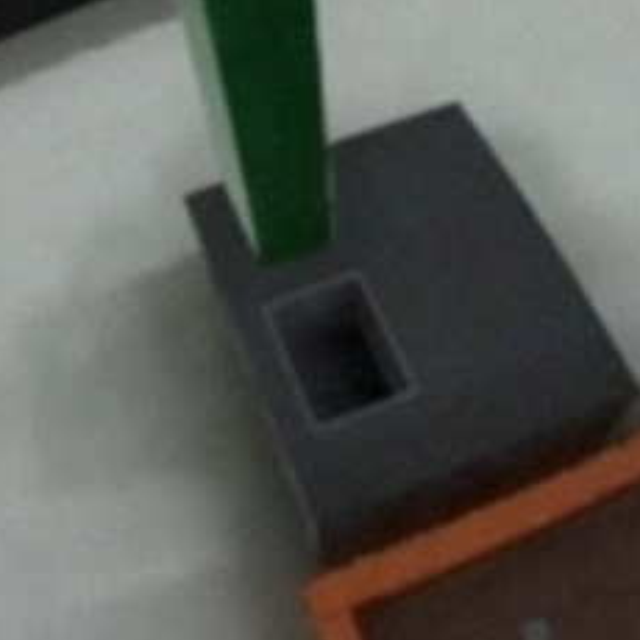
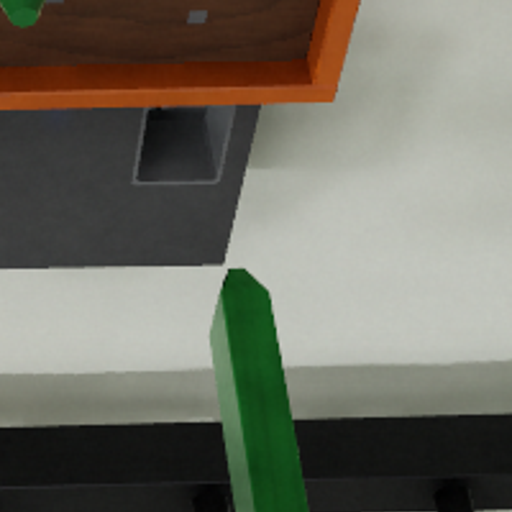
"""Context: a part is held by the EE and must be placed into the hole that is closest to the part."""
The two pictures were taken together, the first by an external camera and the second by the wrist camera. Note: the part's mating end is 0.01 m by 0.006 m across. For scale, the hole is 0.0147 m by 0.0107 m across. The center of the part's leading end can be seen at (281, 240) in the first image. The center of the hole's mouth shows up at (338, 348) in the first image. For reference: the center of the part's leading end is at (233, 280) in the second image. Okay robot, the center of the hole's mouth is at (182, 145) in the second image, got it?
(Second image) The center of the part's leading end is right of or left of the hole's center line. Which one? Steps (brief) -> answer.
Leading end at (233, 280), hole at (182, 145)
Gap along the axis ≈ 20.9 mm
Pushed straight in, it lands at (210, 152)
Its miss has a component of 25.9 px right
Scale that way ≈ 7.78 px/mm
Offset = 25.9 / 7.78 = 3.3 mm
=> Right
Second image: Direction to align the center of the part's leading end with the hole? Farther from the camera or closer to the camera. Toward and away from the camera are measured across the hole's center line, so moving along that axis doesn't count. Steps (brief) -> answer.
The second image: leading end at (233, 280), hole at (182, 145)
The first image: leading end at (281, 240), hole at (338, 348)
Let g be the gap along the axis, d the offset away from the second image's camera, and s the offset to the right in the second image
s ≈ 3.3 mm
In the second image it looks 17.6 mm out along the axis: 0.77 g + 0.64 d - 0.01 s = 17.6
In the first image it looks -4.1 mm across the axis (right is positive): -0.54 d - 0.84 s = -4.1
Solving: g = 20.9 mm, d = 2.5 mm
=> Closer
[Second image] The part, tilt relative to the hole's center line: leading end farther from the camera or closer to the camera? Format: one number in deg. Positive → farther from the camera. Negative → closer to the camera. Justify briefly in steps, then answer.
If it were straight, the part would be seen about 55° from end-on
It's seen about 55° from end-on
Its tail end leans 55 - 55 = 0°
=> 0
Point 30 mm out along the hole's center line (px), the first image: (324, 169)
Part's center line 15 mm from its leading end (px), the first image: (261, 117)
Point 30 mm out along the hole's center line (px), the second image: (214, 335)
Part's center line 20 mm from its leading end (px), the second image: (256, 419)
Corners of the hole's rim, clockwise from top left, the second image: (148, 108), (231, 107), (216, 180), (136, 181)
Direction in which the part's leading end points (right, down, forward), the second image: [0.00, -0.77, 0.64]
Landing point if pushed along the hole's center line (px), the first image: (299, 348)
